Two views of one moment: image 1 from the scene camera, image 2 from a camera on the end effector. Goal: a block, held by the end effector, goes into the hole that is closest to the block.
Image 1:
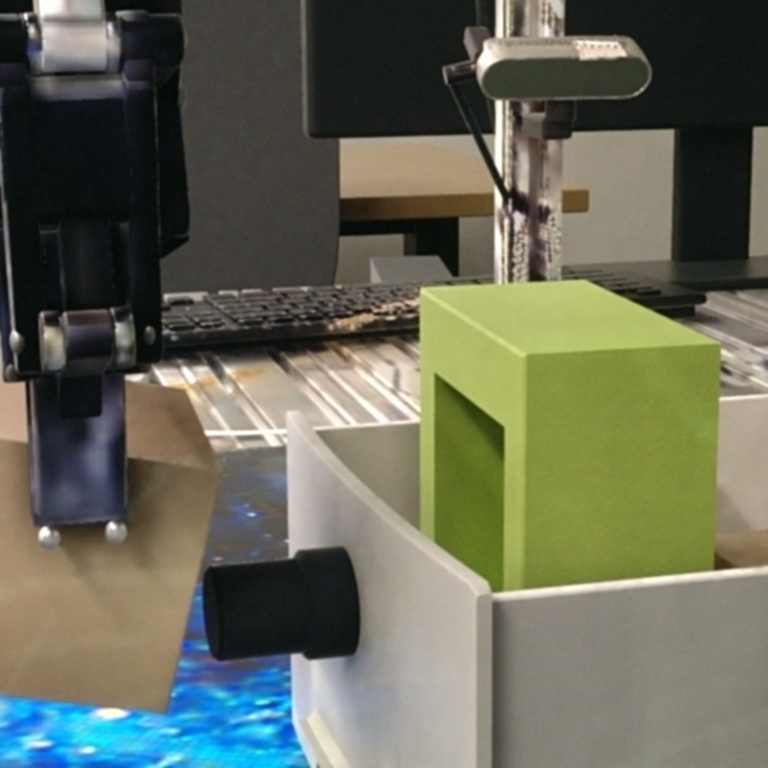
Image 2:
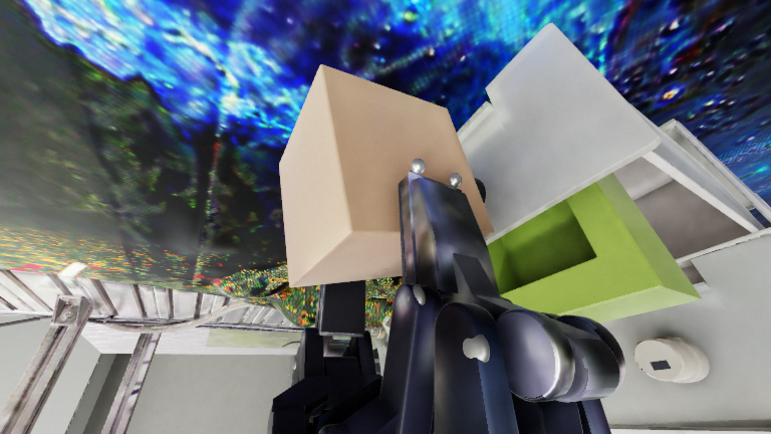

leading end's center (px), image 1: (177, 544)
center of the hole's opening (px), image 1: (466, 520)
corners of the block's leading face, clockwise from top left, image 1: (186, 388), (224, 470), (167, 715), (138, 607)
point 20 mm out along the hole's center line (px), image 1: (387, 526)
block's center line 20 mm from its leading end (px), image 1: (93, 533)
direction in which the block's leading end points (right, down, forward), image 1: [0.94, 0.16, 0.30]
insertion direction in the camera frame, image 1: [0.97, -0.06, 0.23]
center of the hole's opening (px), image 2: (518, 230)
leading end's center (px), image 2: (424, 198)
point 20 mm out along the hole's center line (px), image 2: (496, 223)
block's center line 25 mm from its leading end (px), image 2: (380, 194)
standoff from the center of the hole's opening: 71.1 mm
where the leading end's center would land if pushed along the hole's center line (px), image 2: (518, 230)
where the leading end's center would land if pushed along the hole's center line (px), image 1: (467, 522)
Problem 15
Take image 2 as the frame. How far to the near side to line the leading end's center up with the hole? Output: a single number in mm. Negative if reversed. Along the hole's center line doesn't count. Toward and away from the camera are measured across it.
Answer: +0.4
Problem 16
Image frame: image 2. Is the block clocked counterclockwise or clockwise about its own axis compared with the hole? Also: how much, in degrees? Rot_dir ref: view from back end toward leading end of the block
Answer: 5.5 deg clockwise
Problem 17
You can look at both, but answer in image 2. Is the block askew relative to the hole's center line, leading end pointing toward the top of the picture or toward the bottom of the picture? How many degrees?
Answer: 10.1 deg up
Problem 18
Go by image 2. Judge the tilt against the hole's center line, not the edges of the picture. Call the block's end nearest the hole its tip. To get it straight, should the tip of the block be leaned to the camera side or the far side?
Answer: Lean it 8.3° to the camera side.
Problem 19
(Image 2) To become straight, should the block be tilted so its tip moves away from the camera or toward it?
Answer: It should be tilted so its tip moves toward the camera.
